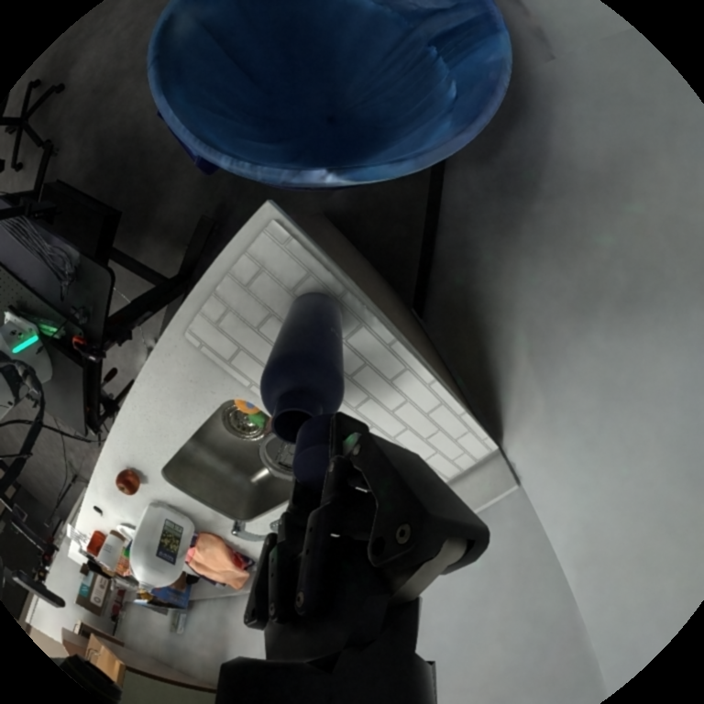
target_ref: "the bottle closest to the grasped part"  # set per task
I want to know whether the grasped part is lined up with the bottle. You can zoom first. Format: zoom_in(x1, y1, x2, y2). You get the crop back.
zoom_in(240, 300, 430, 490)
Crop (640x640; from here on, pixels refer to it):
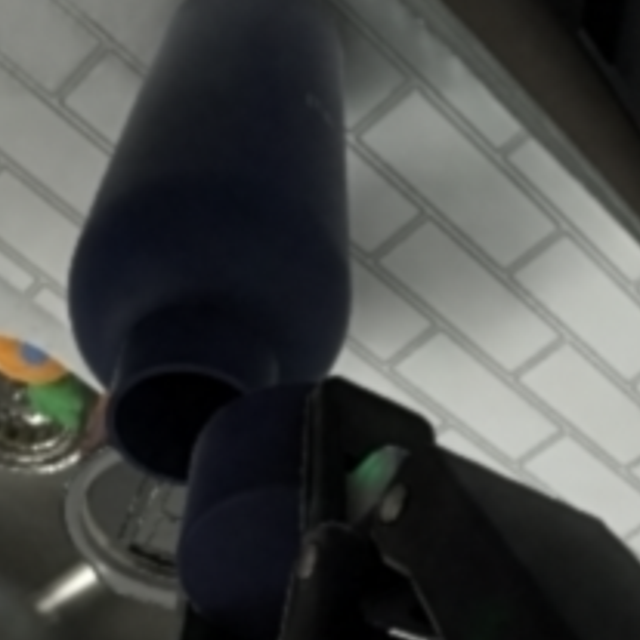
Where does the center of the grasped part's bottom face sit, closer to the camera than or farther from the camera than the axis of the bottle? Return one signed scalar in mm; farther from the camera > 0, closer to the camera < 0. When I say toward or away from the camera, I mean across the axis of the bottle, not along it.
-16
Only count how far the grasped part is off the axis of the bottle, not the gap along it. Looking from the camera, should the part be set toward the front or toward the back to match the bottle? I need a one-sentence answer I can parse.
It should be set toward the back.
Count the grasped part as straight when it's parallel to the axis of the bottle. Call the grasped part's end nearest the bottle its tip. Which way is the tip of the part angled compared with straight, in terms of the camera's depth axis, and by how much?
Away from the camera, 4°
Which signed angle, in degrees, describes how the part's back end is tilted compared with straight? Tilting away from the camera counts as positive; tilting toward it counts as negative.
-4°
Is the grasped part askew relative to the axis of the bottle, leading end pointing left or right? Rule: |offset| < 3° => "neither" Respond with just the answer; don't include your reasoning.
neither
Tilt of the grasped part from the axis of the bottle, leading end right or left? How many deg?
1° right
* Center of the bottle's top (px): (188,429)
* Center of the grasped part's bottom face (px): (307,469)
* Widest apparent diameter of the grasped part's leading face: 229 px
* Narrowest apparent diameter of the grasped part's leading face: 169 px
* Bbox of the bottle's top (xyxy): [105, 364, 272, 487]
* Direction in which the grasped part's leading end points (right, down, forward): [-0.03, -0.42, 0.91]
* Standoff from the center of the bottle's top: 26 mm
